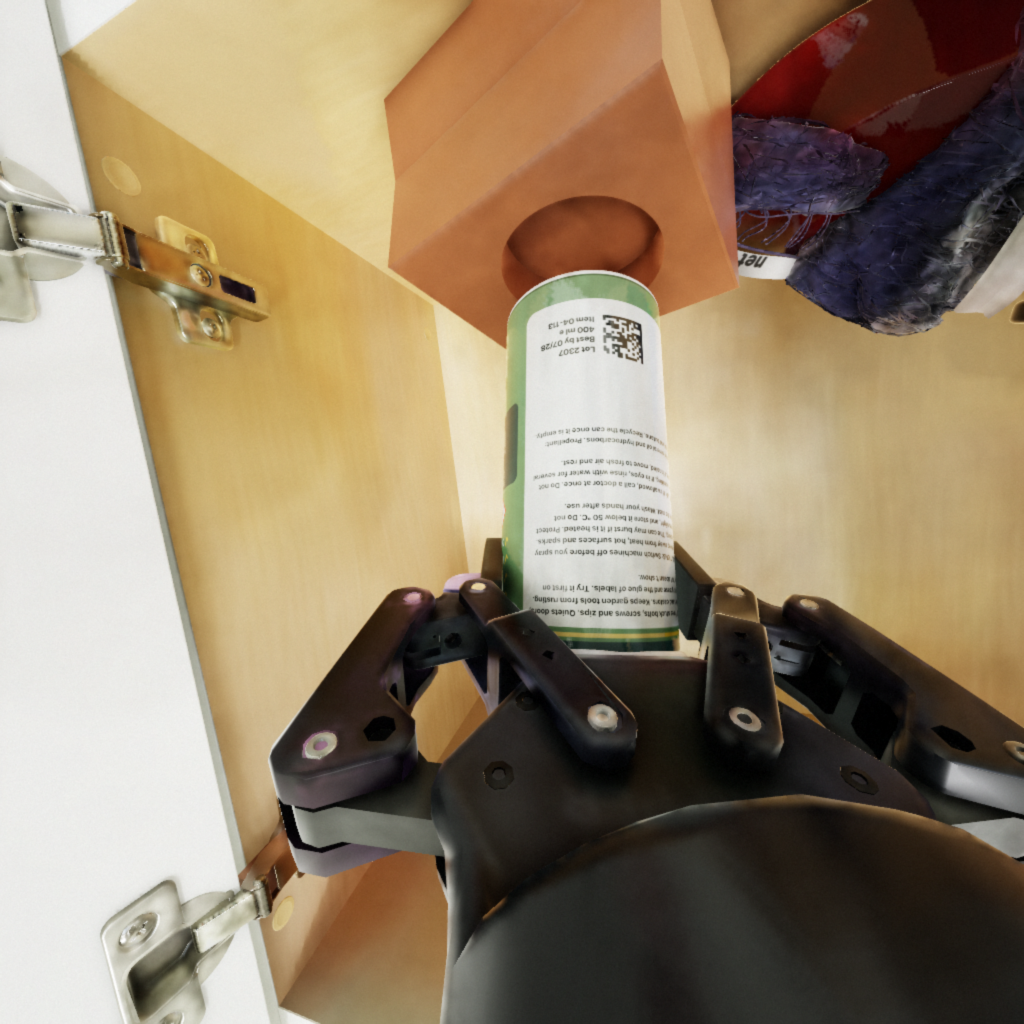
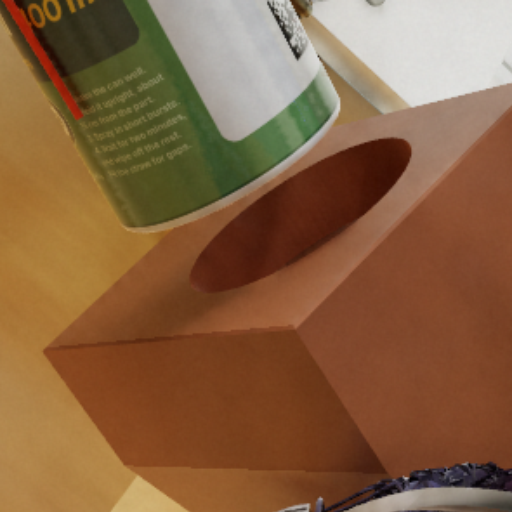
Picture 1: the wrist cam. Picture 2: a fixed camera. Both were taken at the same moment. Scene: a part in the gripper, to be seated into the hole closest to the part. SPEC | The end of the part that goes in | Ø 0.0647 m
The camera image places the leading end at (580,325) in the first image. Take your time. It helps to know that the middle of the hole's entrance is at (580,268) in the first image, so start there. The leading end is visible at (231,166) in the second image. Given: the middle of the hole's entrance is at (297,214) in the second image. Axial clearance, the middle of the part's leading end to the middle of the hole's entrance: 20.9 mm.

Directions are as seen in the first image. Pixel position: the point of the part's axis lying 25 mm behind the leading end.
(581,376)
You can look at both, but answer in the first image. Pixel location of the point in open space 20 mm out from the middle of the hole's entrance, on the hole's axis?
(579,311)
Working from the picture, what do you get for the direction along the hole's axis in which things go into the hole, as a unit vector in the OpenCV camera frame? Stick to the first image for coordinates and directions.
[0.03, -0.99, 0.14]
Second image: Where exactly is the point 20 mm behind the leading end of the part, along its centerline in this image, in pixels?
(194,100)
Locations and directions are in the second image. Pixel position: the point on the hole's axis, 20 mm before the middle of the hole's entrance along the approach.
(258,151)
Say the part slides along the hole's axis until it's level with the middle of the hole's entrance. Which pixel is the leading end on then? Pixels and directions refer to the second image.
(272,231)
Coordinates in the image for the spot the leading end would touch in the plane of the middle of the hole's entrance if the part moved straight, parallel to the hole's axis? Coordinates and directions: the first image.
(581,281)
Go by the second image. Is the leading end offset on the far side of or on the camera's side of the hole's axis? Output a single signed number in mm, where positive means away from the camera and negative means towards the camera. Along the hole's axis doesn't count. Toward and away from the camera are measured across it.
-1
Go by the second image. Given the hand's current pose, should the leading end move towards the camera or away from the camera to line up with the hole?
away
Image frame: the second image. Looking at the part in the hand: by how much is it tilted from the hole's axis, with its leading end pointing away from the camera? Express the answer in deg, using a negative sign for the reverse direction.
1
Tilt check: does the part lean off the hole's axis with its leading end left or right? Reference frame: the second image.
left
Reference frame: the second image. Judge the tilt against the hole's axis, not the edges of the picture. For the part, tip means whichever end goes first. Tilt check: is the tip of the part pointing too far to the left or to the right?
left
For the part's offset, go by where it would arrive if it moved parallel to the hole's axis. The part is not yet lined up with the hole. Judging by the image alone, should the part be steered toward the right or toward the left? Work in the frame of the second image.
Toward the right
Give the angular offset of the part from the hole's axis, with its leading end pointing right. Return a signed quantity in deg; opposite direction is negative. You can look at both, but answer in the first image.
-1
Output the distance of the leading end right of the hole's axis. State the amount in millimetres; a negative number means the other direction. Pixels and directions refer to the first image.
1
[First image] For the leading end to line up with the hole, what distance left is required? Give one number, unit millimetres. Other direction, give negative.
1
